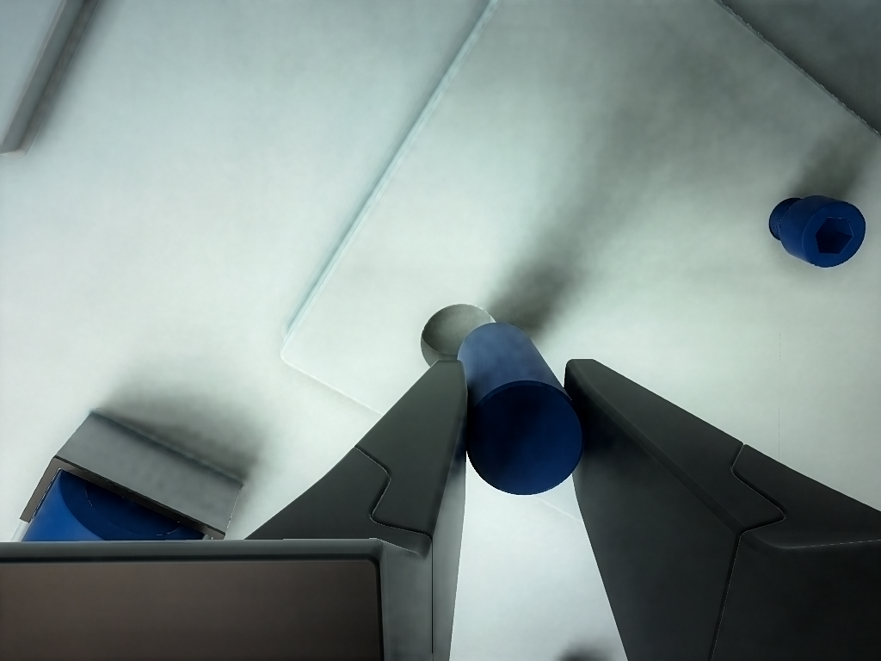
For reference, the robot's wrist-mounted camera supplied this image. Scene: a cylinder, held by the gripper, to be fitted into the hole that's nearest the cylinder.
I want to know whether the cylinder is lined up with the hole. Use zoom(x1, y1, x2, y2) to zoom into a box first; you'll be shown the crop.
zoom(340, 240, 680, 580)
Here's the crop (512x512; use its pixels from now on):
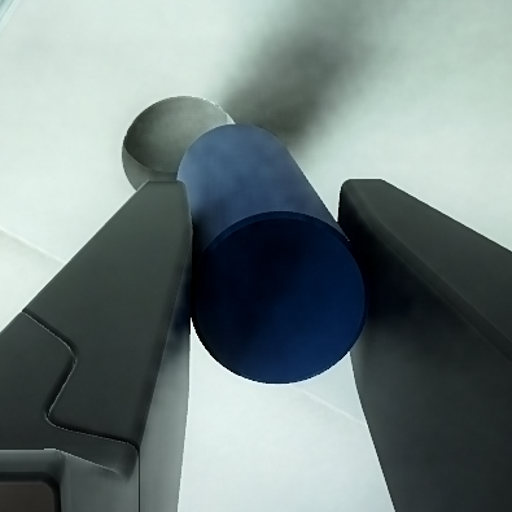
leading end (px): (236, 182)
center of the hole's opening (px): (182, 153)
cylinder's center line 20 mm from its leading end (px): (250, 219)
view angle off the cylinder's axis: 13°
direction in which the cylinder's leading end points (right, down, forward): [0.00, -0.17, 0.99]
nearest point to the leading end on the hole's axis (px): (188, 175)
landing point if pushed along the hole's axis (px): (227, 160)
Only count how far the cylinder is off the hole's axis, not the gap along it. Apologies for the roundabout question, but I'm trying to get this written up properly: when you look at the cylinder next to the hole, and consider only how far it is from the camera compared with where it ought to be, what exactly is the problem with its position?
It's too far from the camera
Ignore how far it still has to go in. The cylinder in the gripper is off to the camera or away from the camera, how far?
Away from the camera, 3 mm.
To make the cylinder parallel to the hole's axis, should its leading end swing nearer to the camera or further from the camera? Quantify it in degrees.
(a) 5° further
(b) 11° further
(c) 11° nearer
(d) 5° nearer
c
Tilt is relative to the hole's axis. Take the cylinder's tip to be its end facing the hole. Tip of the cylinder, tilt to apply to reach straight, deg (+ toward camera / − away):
11°
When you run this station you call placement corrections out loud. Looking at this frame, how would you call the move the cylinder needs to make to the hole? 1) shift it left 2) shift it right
1
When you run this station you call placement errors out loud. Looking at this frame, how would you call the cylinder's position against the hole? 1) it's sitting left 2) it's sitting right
2
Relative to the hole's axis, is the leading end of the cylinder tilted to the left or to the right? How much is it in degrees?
1° right
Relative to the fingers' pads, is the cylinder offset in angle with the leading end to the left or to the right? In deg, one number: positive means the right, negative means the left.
+1
